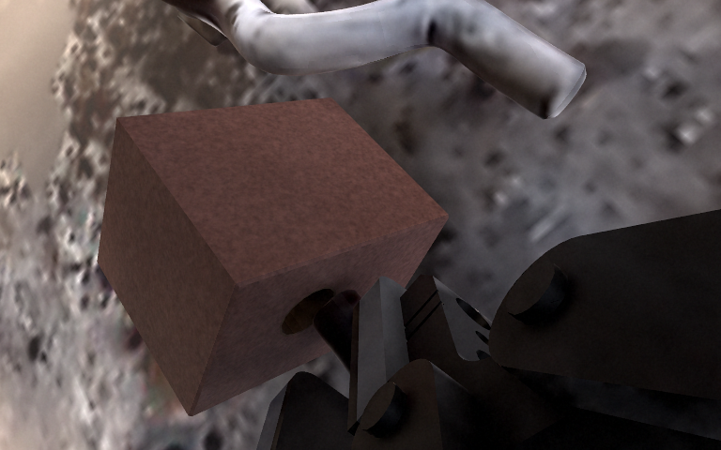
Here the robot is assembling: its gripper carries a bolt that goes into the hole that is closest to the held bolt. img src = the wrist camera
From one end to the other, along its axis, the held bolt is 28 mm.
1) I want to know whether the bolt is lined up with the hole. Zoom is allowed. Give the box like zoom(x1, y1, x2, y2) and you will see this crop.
zoom(250, 230, 410, 390)
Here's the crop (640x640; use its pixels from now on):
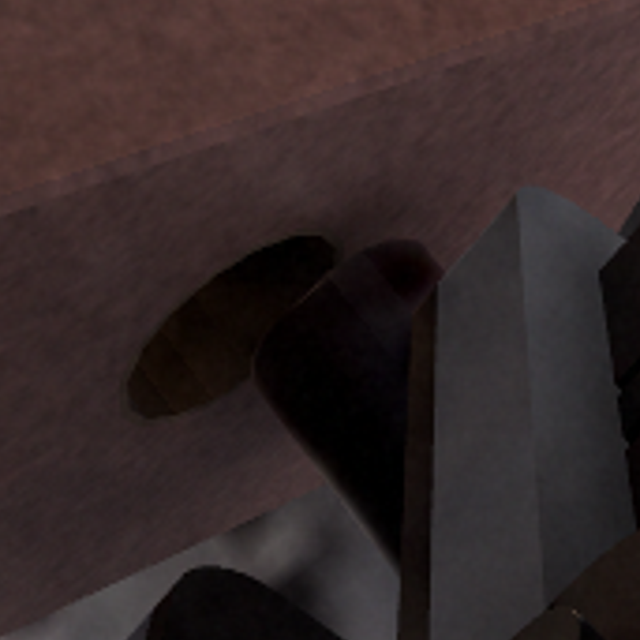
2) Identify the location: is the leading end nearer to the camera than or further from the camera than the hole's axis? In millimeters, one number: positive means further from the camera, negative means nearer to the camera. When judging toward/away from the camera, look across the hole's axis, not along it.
4.7
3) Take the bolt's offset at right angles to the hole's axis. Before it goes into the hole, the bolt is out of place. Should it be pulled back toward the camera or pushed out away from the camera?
Pulled back
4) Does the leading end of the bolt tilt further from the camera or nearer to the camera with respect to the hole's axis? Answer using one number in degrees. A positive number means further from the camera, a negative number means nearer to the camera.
-0.8
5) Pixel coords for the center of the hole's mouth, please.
(233, 328)
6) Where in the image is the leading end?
(336, 310)
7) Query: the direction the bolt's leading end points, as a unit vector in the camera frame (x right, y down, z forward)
[-0.59, -0.69, 0.42]
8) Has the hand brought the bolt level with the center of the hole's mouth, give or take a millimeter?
Yes
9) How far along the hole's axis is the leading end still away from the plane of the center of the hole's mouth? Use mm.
0.6 mm
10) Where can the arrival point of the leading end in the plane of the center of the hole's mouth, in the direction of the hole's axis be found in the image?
(329, 300)
